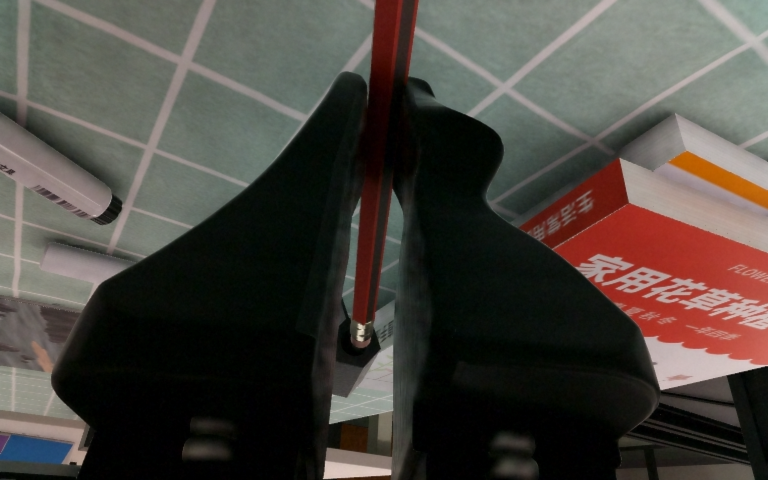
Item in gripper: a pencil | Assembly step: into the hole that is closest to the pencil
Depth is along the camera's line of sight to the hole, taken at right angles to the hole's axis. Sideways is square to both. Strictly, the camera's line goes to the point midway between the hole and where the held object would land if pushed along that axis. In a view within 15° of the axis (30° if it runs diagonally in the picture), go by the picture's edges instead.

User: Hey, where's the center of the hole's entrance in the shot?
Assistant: (355, 342)
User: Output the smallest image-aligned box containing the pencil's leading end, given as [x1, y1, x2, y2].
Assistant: [350, 331, 370, 349]
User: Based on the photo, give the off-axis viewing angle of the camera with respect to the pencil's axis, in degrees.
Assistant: 28
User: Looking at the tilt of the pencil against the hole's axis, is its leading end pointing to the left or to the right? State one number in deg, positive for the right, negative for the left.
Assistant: 8
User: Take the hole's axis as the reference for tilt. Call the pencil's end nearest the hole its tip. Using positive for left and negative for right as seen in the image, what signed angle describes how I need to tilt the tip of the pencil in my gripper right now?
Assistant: 8°
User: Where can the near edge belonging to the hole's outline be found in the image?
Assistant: (349, 355)
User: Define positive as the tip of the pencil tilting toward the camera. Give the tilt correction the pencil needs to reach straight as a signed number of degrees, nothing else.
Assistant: -8
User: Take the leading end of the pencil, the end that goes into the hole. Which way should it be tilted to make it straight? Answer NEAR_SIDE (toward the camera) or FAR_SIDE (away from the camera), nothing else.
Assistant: FAR_SIDE
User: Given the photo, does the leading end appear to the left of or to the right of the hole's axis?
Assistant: Right
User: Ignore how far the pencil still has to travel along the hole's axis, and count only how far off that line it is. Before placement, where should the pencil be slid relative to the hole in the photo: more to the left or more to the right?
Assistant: It should be slid more to the left.
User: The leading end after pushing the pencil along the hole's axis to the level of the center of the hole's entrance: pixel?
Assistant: (359, 342)
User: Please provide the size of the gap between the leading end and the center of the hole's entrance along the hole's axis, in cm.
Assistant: 0.24
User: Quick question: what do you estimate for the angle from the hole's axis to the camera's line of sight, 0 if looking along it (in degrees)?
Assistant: 19
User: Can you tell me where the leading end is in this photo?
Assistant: (360, 340)
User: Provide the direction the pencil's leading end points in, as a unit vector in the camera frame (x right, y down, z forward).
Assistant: [-0.09, 0.63, 0.77]
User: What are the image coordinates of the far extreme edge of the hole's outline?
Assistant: (360, 329)
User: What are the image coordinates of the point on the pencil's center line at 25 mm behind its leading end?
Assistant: (364, 301)
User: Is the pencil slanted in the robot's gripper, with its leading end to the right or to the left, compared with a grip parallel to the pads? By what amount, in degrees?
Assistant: 0°
